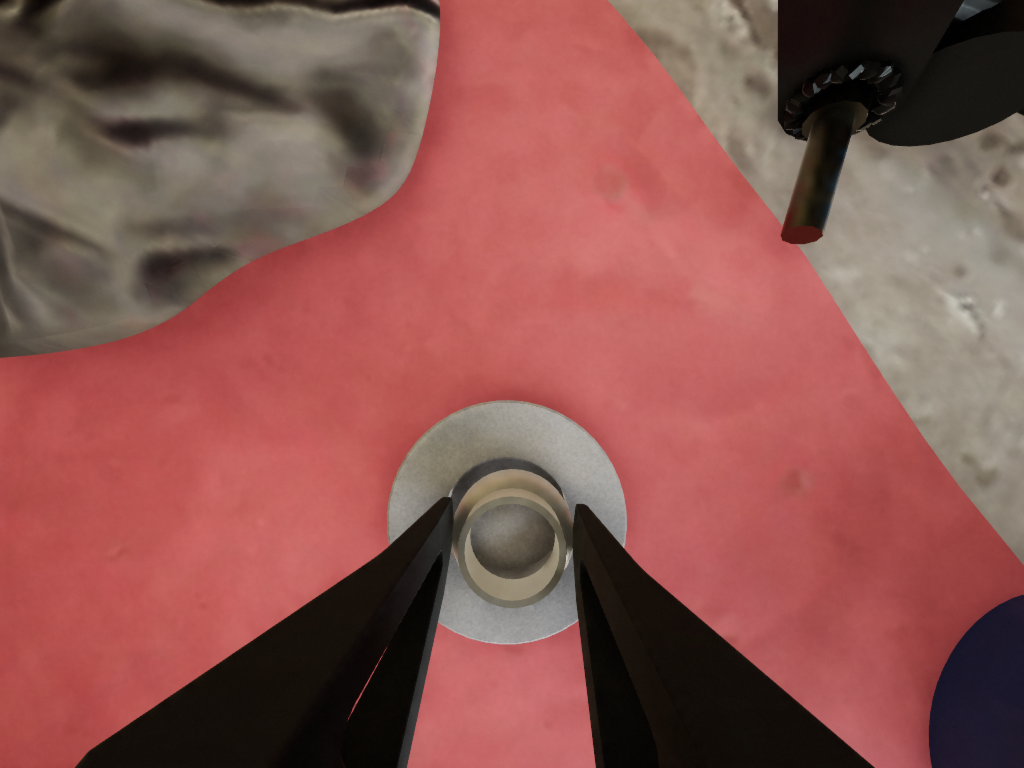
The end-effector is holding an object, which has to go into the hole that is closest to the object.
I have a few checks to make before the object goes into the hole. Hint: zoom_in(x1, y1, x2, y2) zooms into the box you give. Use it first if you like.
zoom_in(380, 380, 670, 670)
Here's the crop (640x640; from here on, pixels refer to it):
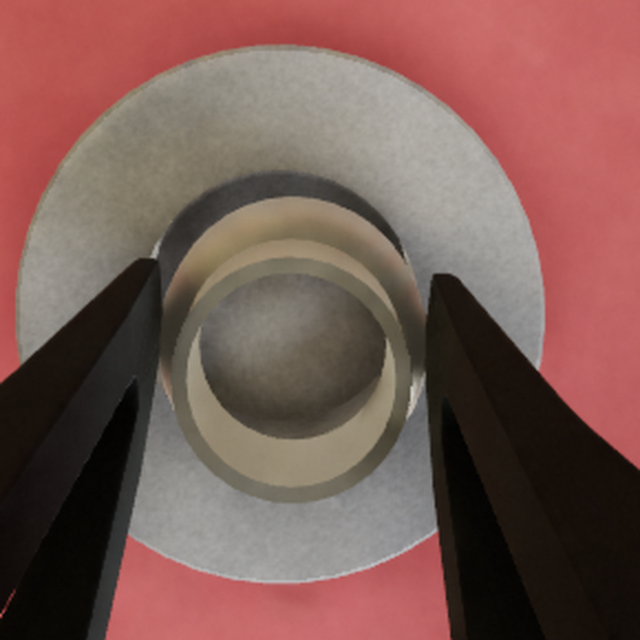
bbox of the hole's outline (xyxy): [140, 170, 418, 454]

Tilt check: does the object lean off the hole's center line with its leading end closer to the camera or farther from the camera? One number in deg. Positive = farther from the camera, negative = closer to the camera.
0

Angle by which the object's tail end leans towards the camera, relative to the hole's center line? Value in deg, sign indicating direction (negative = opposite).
0
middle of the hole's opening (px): (279, 311)

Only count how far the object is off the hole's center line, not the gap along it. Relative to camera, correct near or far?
Near

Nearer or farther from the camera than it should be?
farther

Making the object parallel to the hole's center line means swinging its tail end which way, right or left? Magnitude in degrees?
right, 1 degree
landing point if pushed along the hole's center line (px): (293, 315)
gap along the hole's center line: 5 mm

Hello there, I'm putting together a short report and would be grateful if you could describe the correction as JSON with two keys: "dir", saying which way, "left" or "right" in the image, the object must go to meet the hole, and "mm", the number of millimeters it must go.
{"dir": "left", "mm": 2}
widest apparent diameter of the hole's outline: 285 px
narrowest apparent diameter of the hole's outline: 278 px
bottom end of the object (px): (293, 327)
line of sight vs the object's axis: 20 degrees
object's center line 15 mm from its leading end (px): (291, 369)
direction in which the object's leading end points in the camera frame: [0.02, 0.05, 1.00]
